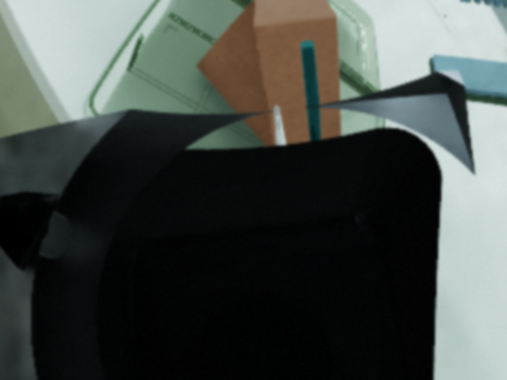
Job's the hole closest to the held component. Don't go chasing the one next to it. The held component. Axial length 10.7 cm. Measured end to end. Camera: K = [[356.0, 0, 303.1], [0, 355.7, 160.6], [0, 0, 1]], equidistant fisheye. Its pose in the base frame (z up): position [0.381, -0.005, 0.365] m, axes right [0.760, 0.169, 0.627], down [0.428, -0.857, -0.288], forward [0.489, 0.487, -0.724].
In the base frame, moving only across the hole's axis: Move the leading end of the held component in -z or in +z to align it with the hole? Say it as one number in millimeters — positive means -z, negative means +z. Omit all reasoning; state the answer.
-12.9
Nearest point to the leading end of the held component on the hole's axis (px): [317, 123]
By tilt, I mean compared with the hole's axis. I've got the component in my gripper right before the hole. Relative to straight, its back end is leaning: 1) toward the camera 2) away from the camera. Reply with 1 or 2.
2
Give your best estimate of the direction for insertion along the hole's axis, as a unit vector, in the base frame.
[0.01, 0.91, -0.42]
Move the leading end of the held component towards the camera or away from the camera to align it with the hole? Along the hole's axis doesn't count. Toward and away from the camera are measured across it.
Towards
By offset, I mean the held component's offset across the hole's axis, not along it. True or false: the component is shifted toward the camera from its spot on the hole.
False
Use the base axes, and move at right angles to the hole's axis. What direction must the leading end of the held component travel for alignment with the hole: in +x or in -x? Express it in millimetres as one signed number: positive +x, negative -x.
6.4
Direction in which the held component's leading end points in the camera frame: [-0.13, -0.90, 0.41]
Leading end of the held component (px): [282, 139]
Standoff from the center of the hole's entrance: 14.3 mm
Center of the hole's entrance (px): [313, 104]
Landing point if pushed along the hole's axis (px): [280, 119]
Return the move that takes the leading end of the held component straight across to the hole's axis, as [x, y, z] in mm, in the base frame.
[6.4, 5.9, 12.9]
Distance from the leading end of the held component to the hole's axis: 15.5 mm
